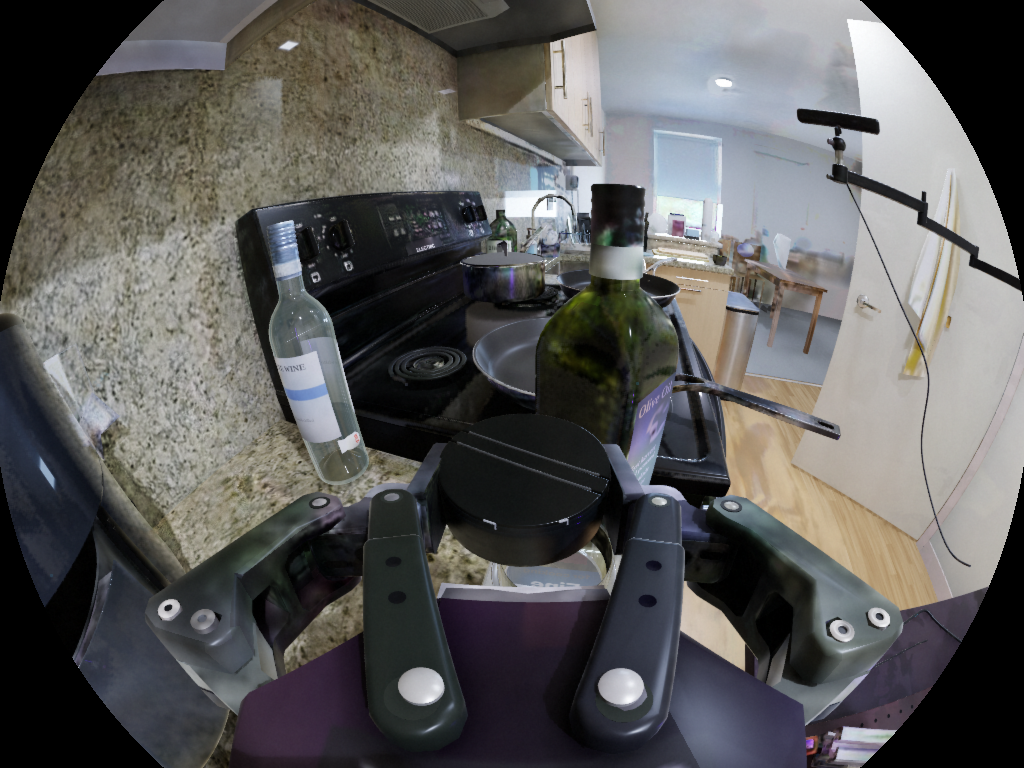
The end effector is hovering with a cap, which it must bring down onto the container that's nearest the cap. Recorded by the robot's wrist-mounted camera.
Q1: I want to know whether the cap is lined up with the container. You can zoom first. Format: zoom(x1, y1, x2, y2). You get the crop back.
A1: zoom(360, 350, 690, 680)
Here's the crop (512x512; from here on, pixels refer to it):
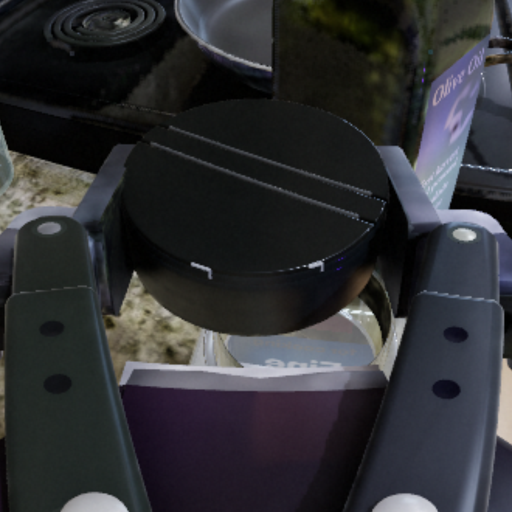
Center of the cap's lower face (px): (254, 236)
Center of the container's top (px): (304, 311)
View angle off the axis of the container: 34.7 degrees
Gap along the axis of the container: 35.7 mm
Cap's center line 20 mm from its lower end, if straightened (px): (253, 170)

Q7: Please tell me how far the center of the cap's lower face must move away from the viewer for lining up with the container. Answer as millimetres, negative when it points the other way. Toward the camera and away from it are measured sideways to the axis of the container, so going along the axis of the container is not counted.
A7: 4.3

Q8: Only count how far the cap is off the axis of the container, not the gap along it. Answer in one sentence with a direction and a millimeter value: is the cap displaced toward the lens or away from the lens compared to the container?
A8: It is displaced 4.3 mm toward the lens.

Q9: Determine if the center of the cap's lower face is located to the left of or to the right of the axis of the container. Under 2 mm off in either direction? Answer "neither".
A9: Left

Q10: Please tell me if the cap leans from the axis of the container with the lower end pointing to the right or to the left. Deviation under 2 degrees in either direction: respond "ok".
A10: ok

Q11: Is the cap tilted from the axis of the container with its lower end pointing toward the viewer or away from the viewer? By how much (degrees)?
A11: Toward, 1.4 degrees
